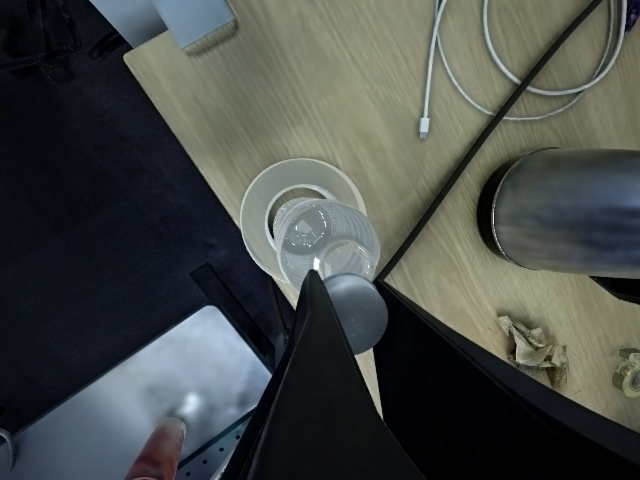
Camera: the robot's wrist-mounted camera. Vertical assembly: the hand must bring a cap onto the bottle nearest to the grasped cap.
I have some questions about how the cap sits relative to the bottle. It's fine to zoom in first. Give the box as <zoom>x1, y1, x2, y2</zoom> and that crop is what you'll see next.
<zoom>270, 240, 420, 390</zoom>
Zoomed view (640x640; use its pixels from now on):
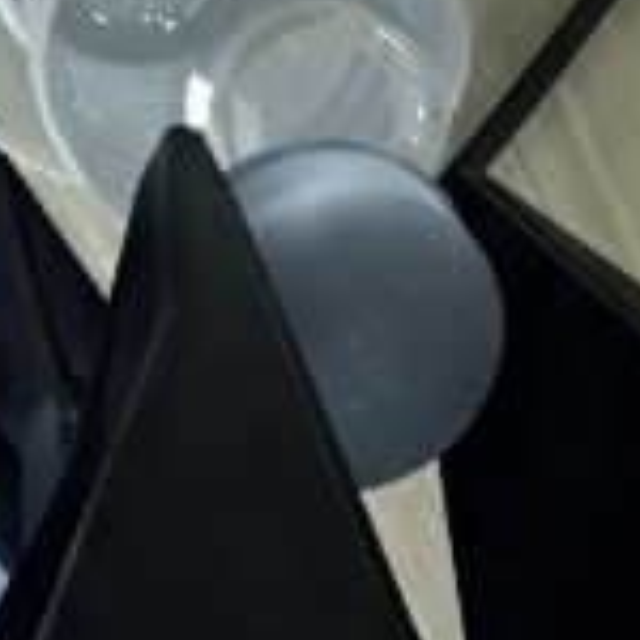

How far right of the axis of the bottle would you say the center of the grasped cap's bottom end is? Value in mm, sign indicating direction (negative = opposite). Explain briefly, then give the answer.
Leading end at (315, 287), bottle at (342, 132)
Gap along the axis ≈ 23.1 mm
Pushed straight on, it lands at (260, 205)
Its miss has a component of 81.4 px left
Scale that way ≈ 9.0 px/mm
Offset = 81.4 / 9.0 = 9.0 mm
So: -9.0

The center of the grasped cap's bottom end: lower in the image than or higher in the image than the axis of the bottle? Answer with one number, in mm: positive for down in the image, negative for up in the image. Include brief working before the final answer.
Leading end at (315, 287), bottle at (342, 132)
Gap along the axis ≈ 23.1 mm
Pushed straight on, it lands at (260, 205)
Its miss has a component of 67.8 px down in the image
Scale that way ≈ 8.91 px/mm
Offset = 67.8 / 8.91 = 7.6 mm
So: +7.6

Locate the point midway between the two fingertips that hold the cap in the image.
(301, 171)

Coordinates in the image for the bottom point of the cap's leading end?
(311, 434)

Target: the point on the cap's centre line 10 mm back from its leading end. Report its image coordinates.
(346, 339)

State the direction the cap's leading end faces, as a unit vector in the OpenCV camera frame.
[-0.18, -0.19, 0.97]

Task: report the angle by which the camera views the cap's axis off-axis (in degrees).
29

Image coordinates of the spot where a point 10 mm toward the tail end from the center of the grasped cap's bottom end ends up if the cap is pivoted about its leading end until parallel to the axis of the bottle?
(346, 335)

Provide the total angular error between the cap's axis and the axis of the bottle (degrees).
2
